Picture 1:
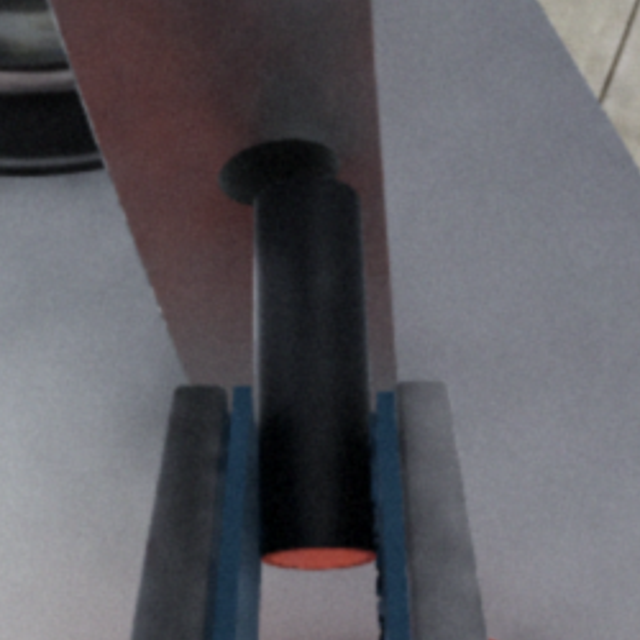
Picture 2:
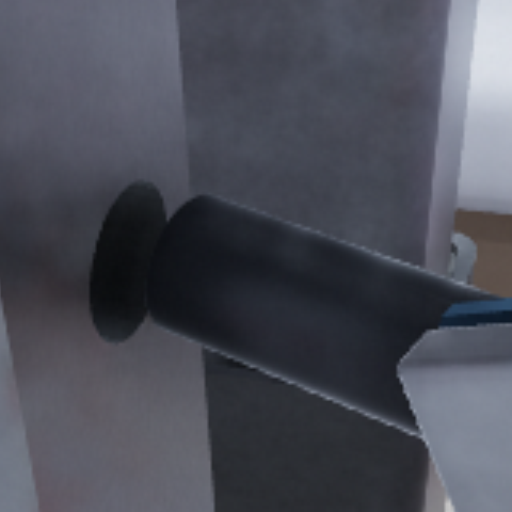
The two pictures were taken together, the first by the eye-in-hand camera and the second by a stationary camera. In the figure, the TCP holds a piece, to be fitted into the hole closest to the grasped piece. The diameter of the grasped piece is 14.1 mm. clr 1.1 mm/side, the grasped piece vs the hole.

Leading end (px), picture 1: [307, 190]
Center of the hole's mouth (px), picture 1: [279, 174]
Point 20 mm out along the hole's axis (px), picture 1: [303, 303]
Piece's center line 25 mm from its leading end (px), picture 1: [312, 364]
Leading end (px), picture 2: [171, 255]
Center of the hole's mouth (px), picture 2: [130, 262]
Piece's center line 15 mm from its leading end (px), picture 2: [303, 306]
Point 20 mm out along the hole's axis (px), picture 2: [322, 303]
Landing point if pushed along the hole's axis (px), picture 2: [145, 250]
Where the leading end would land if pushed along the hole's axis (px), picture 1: [303, 172]

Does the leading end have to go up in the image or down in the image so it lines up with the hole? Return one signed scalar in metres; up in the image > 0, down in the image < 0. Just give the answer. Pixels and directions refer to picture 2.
-0.0015

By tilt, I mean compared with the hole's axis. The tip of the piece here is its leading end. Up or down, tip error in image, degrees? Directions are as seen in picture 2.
Up 8°

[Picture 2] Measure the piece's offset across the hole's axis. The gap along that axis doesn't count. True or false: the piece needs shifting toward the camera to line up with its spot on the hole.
True

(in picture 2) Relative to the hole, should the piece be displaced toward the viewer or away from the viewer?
Toward the viewer

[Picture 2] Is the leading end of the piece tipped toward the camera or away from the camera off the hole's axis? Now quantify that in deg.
4° away

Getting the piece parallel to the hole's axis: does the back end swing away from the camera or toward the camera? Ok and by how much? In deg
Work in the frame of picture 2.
4° away
